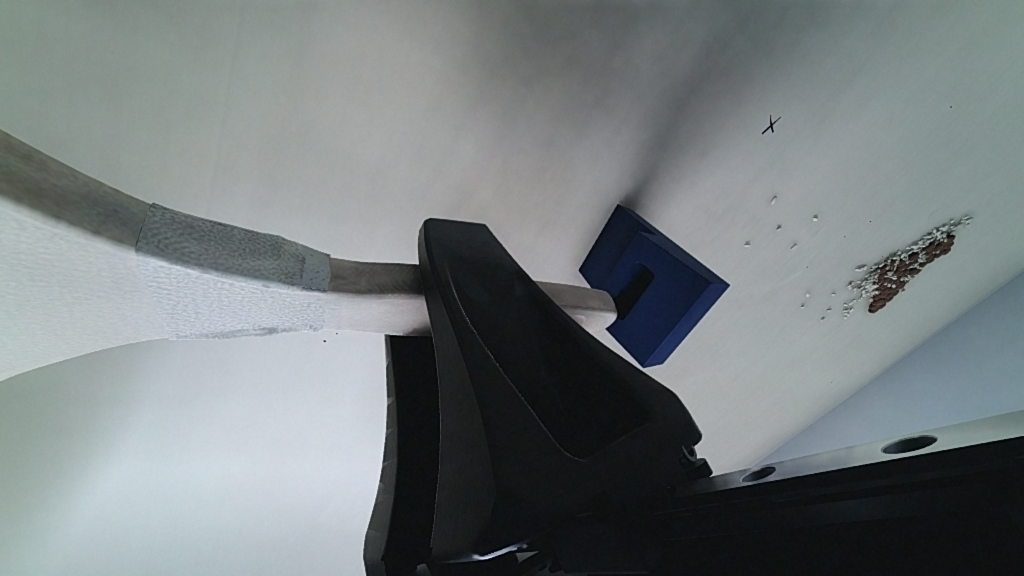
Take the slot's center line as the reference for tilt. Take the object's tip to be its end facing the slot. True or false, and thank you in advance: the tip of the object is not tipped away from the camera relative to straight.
True
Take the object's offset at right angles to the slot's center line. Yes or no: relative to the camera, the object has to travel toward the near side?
Yes
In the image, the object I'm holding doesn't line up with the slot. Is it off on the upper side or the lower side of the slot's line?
lower
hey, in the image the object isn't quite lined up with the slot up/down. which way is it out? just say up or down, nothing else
down
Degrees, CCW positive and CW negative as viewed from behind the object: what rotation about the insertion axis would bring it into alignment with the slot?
20.0°
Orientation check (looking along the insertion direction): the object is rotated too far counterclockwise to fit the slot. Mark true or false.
False
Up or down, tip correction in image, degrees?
Up 4.7°
